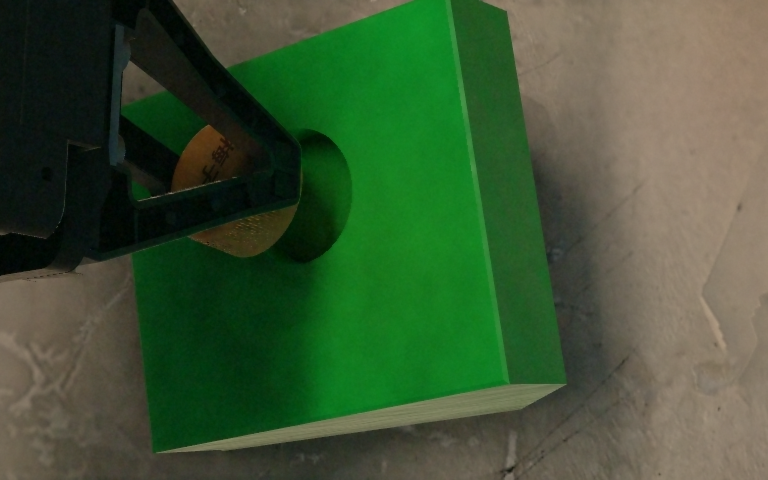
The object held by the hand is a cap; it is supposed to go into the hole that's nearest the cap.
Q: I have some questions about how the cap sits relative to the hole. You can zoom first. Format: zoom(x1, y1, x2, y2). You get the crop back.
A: zoom(130, 50, 440, 360)
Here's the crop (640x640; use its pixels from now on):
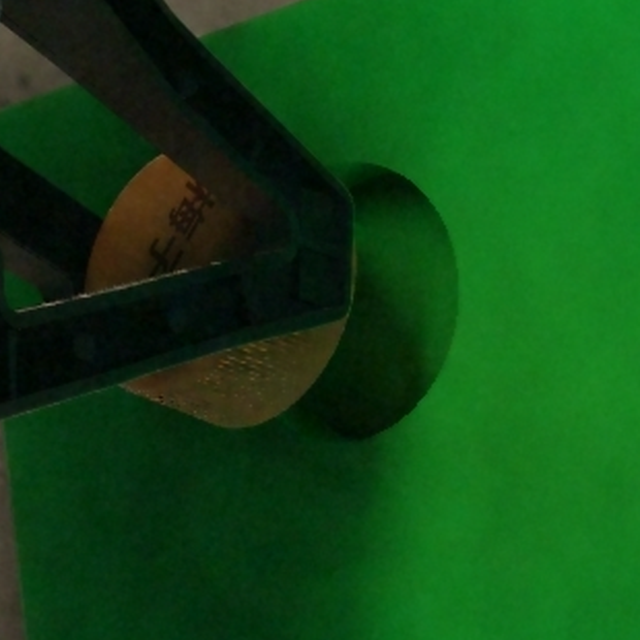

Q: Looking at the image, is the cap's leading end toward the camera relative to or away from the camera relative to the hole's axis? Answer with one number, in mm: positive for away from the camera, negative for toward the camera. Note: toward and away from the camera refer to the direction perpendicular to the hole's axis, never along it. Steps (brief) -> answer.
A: Leading end at (263, 302), hole at (343, 301)
Gap along the axis ≈ 5.2 mm
Pushed straight in, it lands at (291, 306)
Its miss has a component of 50.8 px away from the camera
Scale that way ≈ 6.83 px/mm
Offset = 50.8 / 6.83 = 7.4 mm
Answer: 7.4

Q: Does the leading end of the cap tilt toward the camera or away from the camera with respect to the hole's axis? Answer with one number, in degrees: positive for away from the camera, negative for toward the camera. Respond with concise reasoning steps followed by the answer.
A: If it were straight, the cap would be seen about 39° from end-on
It's seen about 50° from end-on
Its tail end leans 50 - 39 = 11° away from the camera, so its leading end points toward the camera
Answer: -11

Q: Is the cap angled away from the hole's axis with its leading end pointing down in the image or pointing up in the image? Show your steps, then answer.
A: Leading end at (263, 302)
10 mm back along its center line: (199, 276)
If it were straight, that would be at (207, 293)
The difference has a component of 15.8 px up in the image
At about 8.92 px/mm, that's 15.8 / 8.92 = 1.8 mm
Its tail end leans asin(1.8 / 10) = 10° that way, so its leading end points down in the image
Answer: down
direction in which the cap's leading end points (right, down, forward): [0.66, 0.27, 0.70]
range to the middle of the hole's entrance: 36.7 cm
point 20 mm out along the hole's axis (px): (232, 283)
